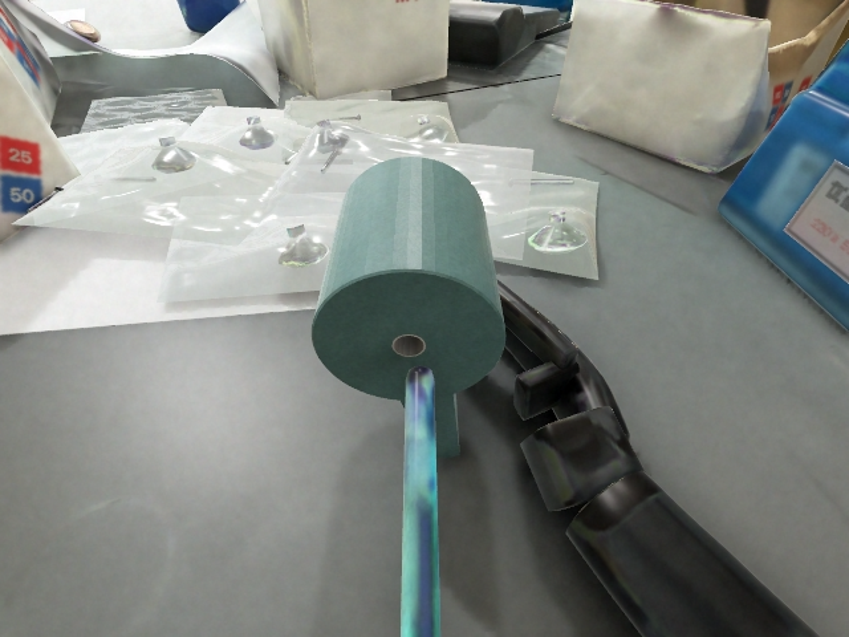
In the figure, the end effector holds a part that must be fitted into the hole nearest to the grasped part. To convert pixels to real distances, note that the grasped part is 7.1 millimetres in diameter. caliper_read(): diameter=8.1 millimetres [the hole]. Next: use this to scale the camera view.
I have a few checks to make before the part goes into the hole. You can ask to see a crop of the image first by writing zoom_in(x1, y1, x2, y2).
zoom_in(290, 310, 490, 510)
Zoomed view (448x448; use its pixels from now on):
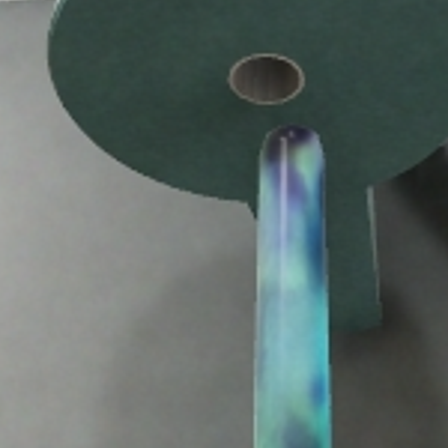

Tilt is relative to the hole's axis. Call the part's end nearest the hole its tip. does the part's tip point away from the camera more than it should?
no

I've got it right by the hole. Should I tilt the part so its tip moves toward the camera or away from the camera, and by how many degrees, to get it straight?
Tip away from the camera, 6°

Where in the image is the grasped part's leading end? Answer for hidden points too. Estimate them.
[291, 137]

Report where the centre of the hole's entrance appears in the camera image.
[266, 79]

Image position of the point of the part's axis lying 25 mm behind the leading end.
[291, 353]

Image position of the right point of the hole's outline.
[300, 80]

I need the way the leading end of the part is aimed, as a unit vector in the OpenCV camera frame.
[-0.01, -0.78, 0.63]

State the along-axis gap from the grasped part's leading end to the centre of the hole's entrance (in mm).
9 mm

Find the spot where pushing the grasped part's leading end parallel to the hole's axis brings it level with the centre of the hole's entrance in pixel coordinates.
[292, 77]
